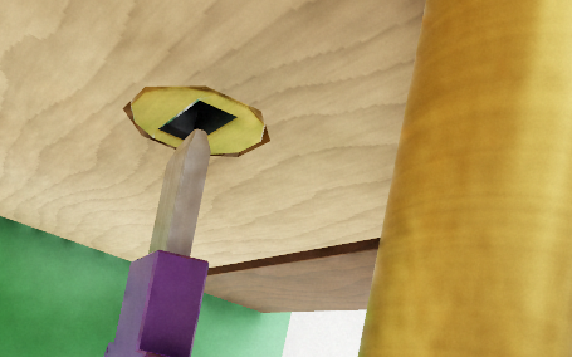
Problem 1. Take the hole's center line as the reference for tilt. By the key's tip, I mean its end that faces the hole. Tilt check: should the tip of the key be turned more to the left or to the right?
right
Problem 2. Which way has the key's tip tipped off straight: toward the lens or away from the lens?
Toward the lens, by 4°.
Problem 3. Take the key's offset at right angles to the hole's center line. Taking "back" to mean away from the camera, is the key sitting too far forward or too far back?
too far forward
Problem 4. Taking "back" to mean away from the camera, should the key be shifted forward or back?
back
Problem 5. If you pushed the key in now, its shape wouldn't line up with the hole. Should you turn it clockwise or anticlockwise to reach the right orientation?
Turn it clockwise.
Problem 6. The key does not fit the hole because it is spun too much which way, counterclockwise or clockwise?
counterclockwise
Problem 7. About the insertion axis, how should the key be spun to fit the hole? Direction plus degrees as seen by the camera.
CW 12°
